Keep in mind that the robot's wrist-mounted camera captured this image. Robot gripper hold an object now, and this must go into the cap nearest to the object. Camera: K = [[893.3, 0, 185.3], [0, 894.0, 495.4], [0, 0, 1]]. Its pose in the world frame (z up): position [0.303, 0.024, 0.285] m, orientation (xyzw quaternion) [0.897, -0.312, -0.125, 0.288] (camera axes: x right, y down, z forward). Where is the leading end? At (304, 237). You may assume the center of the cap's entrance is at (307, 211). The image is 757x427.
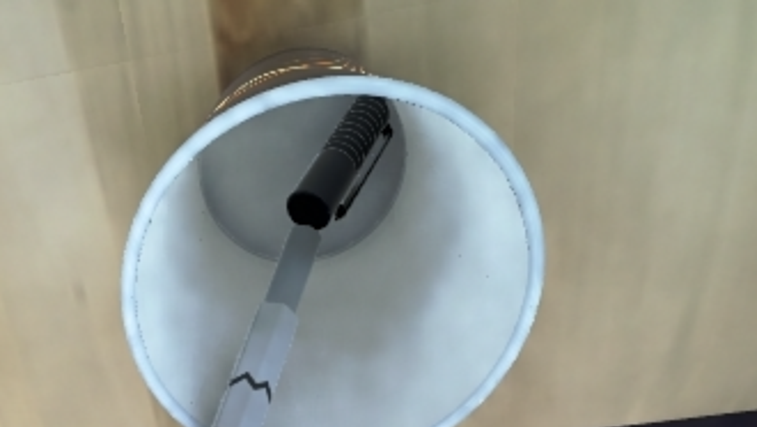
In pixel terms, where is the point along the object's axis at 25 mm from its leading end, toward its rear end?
(278, 311)

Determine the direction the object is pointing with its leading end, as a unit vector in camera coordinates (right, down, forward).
[0.32, -0.85, 0.42]

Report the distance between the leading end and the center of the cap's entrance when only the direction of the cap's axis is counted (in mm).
4.5

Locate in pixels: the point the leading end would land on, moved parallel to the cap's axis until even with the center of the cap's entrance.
(311, 226)

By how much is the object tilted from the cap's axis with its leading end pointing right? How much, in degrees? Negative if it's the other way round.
-9.2

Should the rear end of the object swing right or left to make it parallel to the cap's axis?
left

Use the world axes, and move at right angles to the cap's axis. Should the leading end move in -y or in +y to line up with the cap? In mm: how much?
4.3 mm +y

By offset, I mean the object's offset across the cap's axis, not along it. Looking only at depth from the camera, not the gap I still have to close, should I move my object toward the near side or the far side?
Toward the near side.

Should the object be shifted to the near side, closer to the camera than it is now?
Yes

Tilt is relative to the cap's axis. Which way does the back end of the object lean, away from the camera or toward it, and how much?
Away from the camera, 1.8 degrees.

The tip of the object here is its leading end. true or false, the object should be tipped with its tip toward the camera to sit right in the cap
false

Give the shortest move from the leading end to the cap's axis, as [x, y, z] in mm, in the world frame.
[1.8, 4.3, 1.1]

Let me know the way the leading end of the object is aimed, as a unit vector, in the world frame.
[0.49, 0.16, -0.86]

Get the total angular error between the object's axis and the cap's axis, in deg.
9.3
